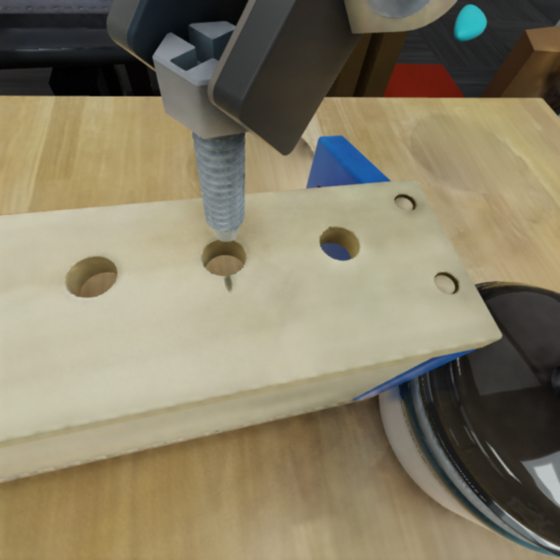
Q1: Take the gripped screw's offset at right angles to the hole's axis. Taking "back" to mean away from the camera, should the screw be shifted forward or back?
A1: forward
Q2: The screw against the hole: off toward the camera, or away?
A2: away
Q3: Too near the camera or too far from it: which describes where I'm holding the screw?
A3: Too far from it.
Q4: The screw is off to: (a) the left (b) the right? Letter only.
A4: b
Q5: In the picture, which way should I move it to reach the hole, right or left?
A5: left
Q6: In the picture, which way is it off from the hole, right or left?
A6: right
